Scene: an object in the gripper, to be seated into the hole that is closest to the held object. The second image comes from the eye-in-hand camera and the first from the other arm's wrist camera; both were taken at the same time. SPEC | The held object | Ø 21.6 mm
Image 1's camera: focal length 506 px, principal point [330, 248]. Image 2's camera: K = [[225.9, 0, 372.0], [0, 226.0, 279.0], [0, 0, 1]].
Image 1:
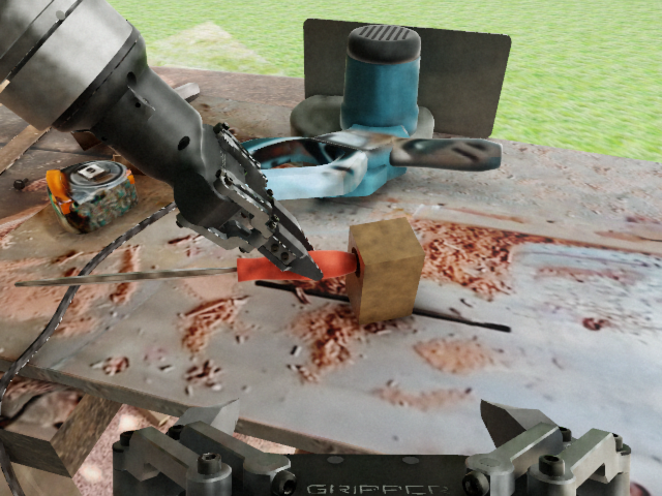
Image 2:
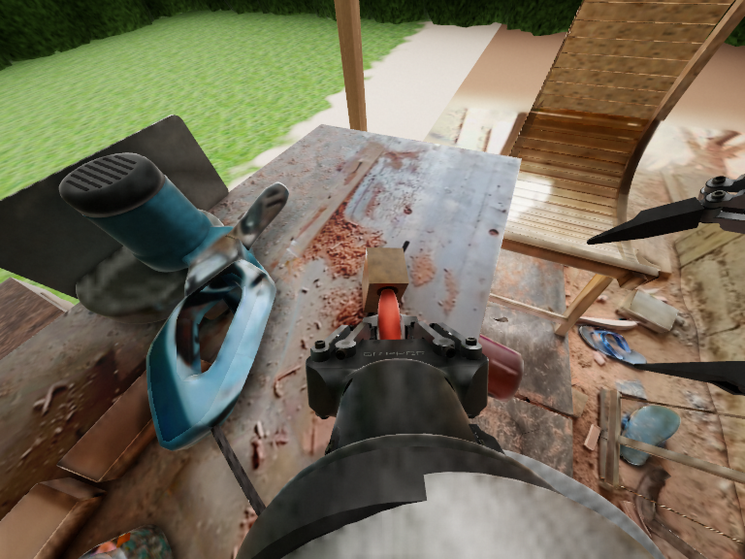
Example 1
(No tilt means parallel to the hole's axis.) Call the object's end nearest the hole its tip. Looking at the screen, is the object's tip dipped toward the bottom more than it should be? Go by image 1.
Yes
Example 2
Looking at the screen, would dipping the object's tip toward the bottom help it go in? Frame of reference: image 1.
No
